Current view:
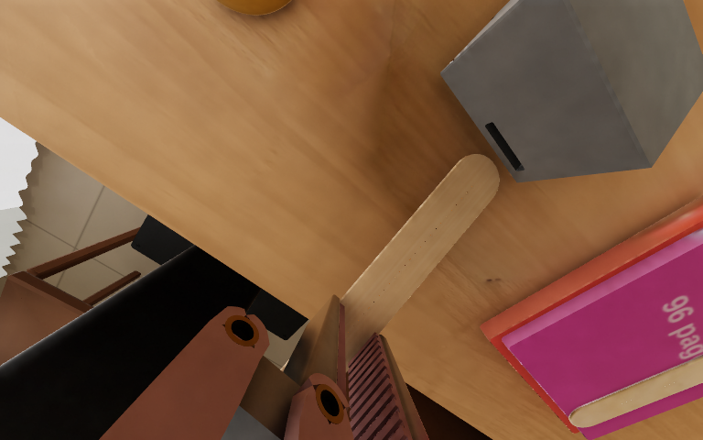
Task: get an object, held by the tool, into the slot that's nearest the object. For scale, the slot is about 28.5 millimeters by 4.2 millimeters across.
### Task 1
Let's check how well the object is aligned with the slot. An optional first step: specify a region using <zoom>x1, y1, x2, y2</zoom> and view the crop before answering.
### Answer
<zoom>340, 40, 620, 320</zoom>
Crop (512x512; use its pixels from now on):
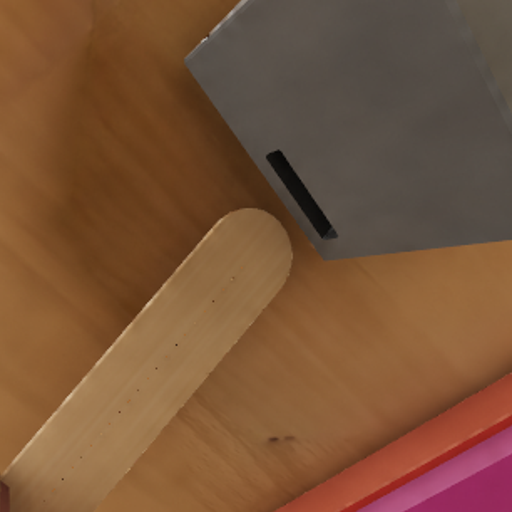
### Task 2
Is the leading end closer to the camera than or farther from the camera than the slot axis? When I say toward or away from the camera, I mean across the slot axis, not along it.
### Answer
farther
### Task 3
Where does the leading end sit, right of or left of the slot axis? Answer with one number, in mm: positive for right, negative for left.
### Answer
-0.6
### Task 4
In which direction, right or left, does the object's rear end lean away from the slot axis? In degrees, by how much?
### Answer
left, 1°
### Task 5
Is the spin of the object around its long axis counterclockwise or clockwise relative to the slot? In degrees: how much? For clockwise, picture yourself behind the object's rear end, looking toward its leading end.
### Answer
counterclockwise, 3°
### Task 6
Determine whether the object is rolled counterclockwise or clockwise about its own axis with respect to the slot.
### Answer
counterclockwise
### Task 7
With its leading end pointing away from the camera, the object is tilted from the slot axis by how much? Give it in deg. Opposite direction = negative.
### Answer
-6
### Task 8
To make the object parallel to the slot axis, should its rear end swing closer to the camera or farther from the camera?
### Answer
closer
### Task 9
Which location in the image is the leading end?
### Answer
(278, 222)
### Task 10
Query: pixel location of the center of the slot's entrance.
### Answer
(302, 197)
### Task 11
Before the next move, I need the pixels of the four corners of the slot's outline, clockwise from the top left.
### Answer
(264, 155), (279, 148), (339, 237), (323, 240)
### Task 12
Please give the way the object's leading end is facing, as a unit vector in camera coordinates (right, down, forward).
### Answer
[0.66, -0.75, 0.04]
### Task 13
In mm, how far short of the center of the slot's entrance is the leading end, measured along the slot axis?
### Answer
3.4 mm
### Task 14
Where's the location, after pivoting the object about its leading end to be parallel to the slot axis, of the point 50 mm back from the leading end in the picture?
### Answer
(163, 360)
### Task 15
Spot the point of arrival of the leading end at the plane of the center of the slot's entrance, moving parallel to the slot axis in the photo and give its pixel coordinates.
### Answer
(285, 214)
